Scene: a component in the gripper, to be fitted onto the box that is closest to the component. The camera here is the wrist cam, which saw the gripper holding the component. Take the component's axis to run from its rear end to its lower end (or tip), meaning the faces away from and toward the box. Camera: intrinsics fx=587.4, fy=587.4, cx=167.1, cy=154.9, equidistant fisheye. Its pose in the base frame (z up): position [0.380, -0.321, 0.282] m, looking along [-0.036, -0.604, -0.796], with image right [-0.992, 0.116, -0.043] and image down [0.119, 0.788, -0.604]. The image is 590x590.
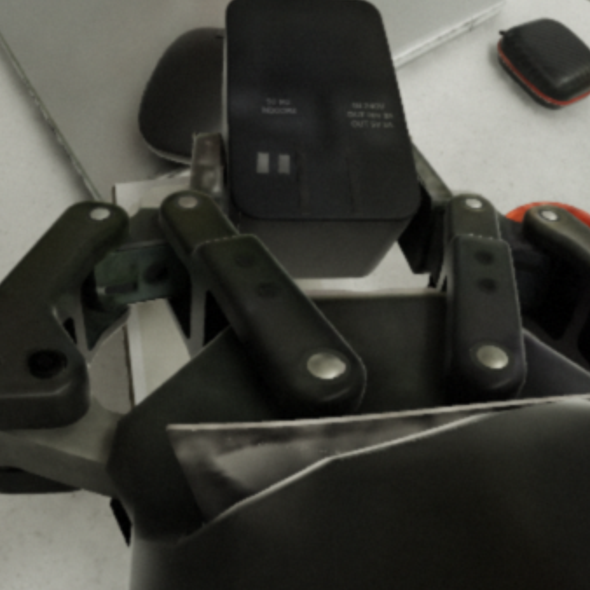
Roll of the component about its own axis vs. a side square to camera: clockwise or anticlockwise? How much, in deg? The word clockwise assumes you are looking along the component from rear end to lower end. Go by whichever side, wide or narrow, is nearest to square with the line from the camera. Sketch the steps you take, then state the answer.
Across its lower end, its midline runs from (222, 167) to (367, 169)
Square to the camera, that would run from (225, 148) to (367, 188)
So it's rolled about 17° anticlockwise
Answer: Anticlockwise, 17 degrees
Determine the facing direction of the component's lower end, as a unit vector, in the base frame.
[-0.01, -0.09, -1.00]
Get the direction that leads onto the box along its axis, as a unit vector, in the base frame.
[0.00, 0.00, -1.00]
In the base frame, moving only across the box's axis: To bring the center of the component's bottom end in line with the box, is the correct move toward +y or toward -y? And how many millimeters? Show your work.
Move to the right ≈ -4.9 mm, along [-0.92, 0.39, 0.00]
Move further from the camera ≈ -39.9 mm, along [-0.39, -0.92, 0.00]
y: -4.9 × 0.39 + -39.9 × -0.92 = 34.8 mm
Answer: +y, 34.8 mm
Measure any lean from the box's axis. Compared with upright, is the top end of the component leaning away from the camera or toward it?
toward
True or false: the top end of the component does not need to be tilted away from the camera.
False
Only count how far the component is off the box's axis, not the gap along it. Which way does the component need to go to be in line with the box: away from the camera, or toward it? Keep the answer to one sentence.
It needs to go toward the camera.
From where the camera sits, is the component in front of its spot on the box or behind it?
behind
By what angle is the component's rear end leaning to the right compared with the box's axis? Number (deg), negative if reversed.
1
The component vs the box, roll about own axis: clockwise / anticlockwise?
Clockwise
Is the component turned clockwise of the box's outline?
Yes.
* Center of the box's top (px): (246, 324)
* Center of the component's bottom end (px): (296, 168)
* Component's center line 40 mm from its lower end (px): (317, 91)
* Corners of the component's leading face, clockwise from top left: (222, 75), (353, 79), (381, 279), (221, 279)
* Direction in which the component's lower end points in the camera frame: [0.05, 0.53, 0.85]
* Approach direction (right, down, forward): [0.04, 0.60, 0.80]
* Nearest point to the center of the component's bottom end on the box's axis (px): (256, 275)
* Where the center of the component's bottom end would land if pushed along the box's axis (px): (282, 230)
